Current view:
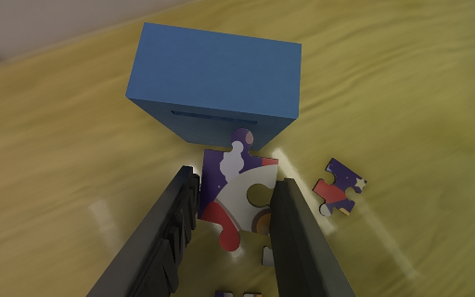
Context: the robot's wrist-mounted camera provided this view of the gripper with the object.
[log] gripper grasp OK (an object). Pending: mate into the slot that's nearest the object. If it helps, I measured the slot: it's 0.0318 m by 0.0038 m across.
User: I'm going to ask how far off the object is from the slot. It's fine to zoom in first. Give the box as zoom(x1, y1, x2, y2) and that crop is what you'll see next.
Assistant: zoom(140, 20, 400, 280)
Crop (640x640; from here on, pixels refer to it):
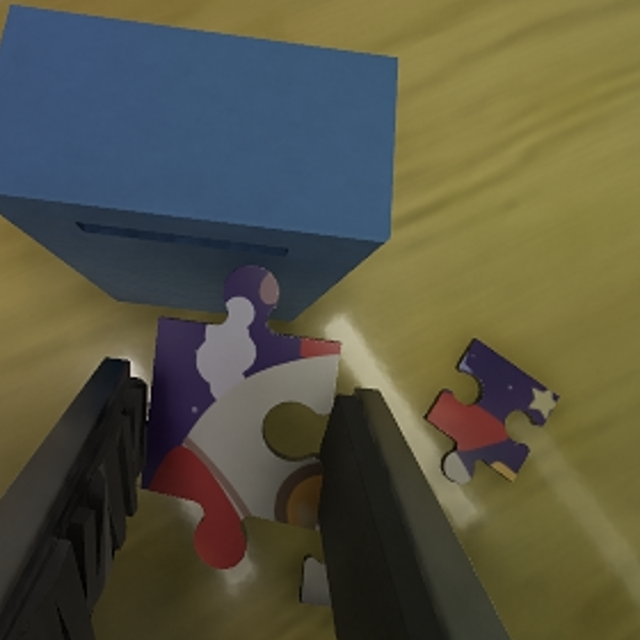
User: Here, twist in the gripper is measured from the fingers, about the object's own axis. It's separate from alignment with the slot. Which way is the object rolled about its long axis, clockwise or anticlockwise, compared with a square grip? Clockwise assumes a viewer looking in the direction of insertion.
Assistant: Anticlockwise
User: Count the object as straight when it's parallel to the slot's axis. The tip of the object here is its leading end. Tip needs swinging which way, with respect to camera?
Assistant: Away from the camera.
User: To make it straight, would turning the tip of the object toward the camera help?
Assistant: No
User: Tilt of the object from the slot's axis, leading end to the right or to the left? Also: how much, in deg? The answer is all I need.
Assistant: 0.5° left
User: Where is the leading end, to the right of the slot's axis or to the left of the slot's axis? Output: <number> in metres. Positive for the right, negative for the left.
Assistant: +0.011
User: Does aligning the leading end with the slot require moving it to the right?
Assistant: No
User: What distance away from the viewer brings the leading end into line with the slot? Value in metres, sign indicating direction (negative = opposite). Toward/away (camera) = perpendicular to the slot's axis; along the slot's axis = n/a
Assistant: -0.003
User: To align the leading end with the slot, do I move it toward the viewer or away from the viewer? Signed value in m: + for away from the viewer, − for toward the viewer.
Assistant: -0.003
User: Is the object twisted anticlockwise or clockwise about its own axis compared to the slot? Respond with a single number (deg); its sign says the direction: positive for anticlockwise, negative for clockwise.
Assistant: +12.7
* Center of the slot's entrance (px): [184, 240]
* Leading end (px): [254, 264]
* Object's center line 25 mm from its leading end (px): [236, 415]
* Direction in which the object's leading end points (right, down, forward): [0.12, -0.99, -0.07]
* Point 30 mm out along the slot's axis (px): [154, 445]
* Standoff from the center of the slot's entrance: 0.001 m
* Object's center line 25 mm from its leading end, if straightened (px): [237, 423]
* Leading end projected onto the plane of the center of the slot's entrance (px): [255, 257]
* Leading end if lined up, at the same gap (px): [182, 248]
